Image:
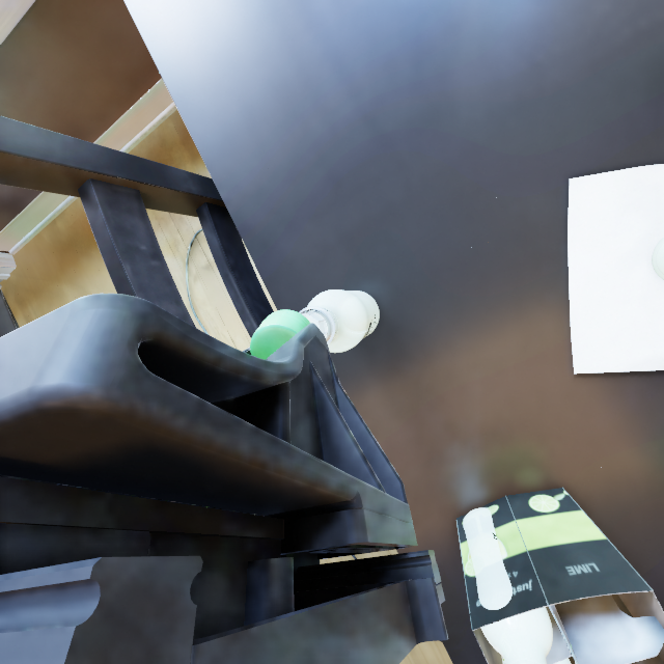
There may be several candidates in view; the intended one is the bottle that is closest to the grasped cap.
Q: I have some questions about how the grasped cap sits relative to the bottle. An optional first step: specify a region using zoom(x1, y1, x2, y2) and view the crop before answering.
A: zoom(230, 280, 340, 390)
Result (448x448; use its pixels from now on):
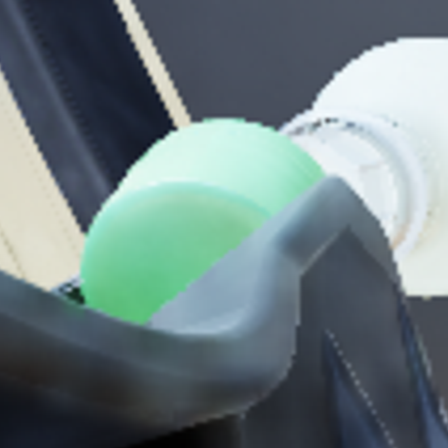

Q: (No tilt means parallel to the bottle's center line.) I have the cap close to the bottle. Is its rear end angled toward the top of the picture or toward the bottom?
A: Bottom
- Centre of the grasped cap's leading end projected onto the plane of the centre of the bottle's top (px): (311, 201)
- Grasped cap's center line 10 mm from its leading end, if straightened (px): (198, 237)
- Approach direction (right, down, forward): [0.26, -0.12, 0.96]

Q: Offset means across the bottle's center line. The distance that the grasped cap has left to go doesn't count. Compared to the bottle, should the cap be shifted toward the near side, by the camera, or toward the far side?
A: Toward the far side, 2.2 mm.
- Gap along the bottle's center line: 25.2 mm
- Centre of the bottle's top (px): (297, 209)

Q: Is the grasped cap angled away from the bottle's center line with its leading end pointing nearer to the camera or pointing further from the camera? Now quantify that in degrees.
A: 2° further
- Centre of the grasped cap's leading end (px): (236, 225)
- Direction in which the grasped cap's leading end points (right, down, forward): [0.13, -0.40, 0.91]
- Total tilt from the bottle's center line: 18°
